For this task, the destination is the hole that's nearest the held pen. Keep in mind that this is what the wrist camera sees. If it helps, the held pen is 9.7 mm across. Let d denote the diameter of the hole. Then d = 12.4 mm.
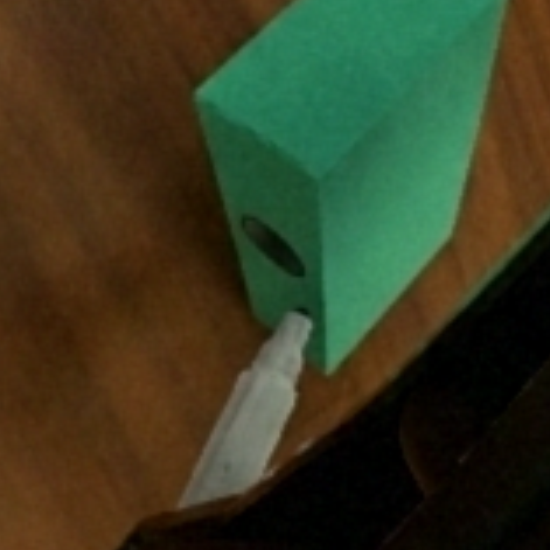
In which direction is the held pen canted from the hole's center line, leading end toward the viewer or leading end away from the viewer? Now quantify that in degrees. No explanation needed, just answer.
12° away
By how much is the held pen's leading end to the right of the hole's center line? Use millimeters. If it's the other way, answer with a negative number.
10.7
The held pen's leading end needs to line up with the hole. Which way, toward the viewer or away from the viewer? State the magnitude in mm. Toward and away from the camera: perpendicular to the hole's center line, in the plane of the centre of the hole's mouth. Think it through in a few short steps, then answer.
Leading end at [303, 308], hole at [272, 246]
Gap along the axis ≈ 2.4 mm
Pushed straight in, it lands at [313, 298]
Its miss has a component of 10.1 px away from the viewer
Scale that way ≈ 1.7 px/mm
Offset = 10.1 / 1.7 = 5.9 mm
Final answer: 5.9 mm toward
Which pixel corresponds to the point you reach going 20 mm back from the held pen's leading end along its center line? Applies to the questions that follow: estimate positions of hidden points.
[256, 410]
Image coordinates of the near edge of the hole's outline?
[279, 237]
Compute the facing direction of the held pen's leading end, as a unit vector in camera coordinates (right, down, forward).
[0.43, -0.85, 0.29]
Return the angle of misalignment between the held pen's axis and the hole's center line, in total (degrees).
20
